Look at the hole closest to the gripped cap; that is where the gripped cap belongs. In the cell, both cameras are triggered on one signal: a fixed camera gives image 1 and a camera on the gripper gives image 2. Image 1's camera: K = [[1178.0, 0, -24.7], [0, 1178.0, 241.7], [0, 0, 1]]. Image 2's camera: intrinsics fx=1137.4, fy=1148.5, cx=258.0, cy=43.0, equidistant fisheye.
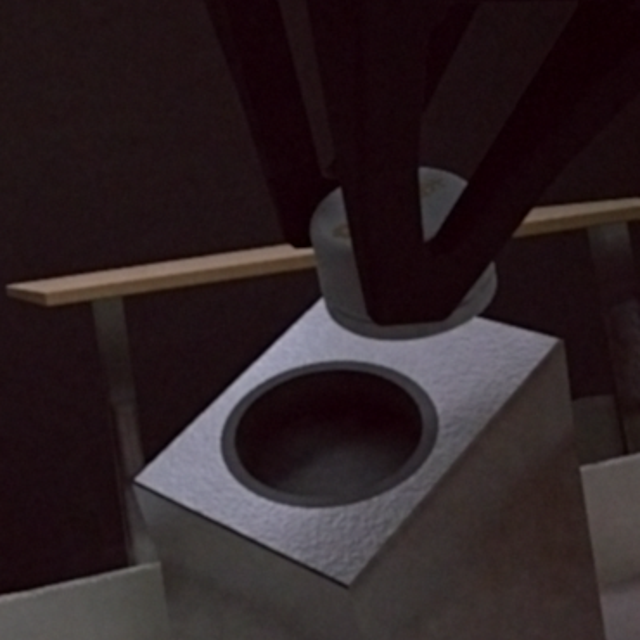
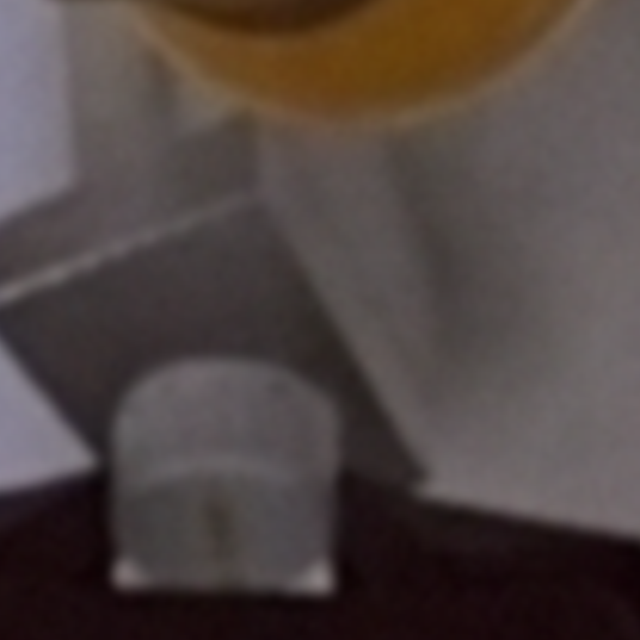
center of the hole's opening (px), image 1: (325, 429)
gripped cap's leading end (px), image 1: (408, 291)
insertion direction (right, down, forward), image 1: [0.33, 0.81, 0.48]
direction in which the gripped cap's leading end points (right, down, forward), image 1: [0.34, 0.82, 0.46]
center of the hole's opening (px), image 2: (233, 429)
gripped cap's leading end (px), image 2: (226, 434)
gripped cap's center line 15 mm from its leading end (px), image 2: (223, 514)
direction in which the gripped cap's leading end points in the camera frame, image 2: [0.00, -0.46, 0.89]
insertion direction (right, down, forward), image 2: [-0.02, -0.46, 0.89]
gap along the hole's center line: 22.4 mm
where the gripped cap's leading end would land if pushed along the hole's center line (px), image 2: (225, 331)
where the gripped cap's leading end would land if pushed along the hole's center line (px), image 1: (425, 379)
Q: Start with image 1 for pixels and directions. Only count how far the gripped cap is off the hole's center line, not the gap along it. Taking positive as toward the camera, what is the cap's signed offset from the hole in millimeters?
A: -9.8 mm
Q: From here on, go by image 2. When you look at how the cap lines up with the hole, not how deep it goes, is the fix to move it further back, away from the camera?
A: Yes
